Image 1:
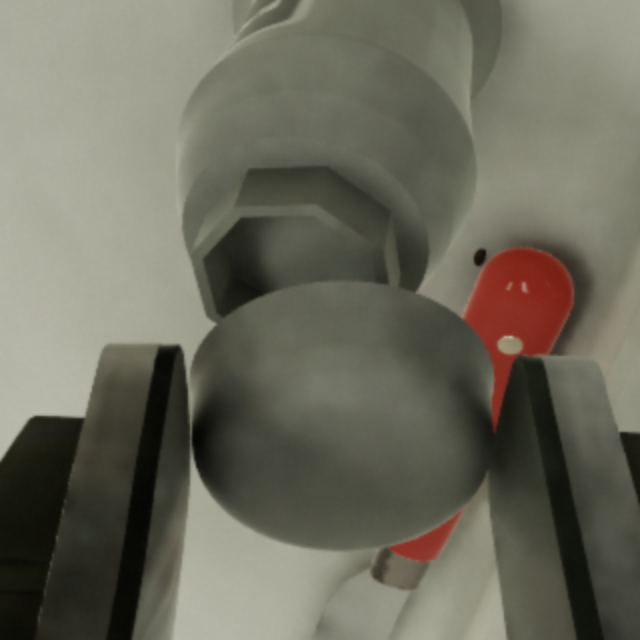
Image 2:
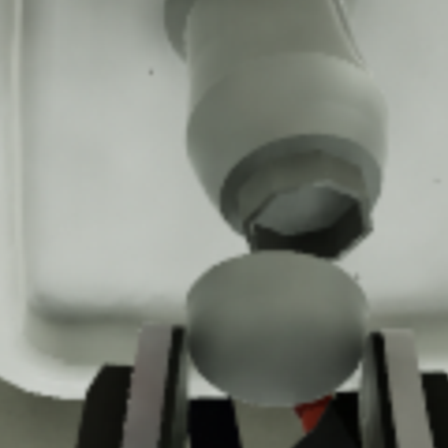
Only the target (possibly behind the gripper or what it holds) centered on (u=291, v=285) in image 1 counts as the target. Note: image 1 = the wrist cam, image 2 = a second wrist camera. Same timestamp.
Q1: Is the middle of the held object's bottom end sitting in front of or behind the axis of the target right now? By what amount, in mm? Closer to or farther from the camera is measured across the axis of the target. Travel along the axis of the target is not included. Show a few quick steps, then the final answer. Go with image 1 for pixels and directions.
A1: Image 1: leading end at (341, 389), target at (291, 285)
Image 2: leading end at (276, 314), target at (309, 227)
Let g be the gap along the axis, d the offset away from image 1's camera, and s the offset to the right in image 1
s ≈ 7.6 mm
In image 1 it looks 8.3 mm out along the axis: 0.67 g + 0.74 d - 0.04 s = 8.3
In image 2 it looks 12.6 mm out along the axis: 0.76 g - 0.61 d - 0.22 s = 12.6
Solving: g = 16.3 mm, d = -3.1 mm
Answer: 3.1 mm in front

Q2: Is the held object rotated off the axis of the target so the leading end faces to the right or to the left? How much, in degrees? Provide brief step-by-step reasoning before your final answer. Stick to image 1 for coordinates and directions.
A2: Leading end at (341, 389)
10 mm back along its center line: (343, 477)
If it were straight, that would be at (325, 470)
The difference has a component of 18.8 px to the right
At about 11.11 px/mm, that's 18.8 / 11.11 = 1.7 mm
Its rear end leans asin(1.7 / 10) = 10° that way, so its leading end points to the left
Answer: 10° left

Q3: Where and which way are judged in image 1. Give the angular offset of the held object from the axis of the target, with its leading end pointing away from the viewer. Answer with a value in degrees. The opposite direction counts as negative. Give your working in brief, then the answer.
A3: Leading end at (341, 389)
10 mm back along its center line: (343, 477)
If it were straight, that would be at (325, 470)
The difference has a component of 3.6 px away from the viewer
At about 7.33 px/mm, that's 3.6 / 7.33 = 0.5 mm
Its rear end leans asin(0.5 / 10) = 3° that way, so its leading end points toward the viewer
Answer: -3

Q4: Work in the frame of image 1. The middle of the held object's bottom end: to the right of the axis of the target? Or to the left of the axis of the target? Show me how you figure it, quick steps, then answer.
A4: Leading end at (341, 389), target at (291, 285)
Gap along the axis ≈ 16.3 mm
Pushed straight on, it lands at (362, 281)
Its miss has a component of 68.4 px to the right
Scale that way ≈ 8.95 px/mm
Offset = 68.4 / 8.95 = 7.6 mm
Answer: Right
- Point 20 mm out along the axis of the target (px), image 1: (253, 420)
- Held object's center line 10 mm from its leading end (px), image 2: (276, 363)
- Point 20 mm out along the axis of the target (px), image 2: (330, 320)
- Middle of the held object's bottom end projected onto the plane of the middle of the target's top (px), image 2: (263, 239)
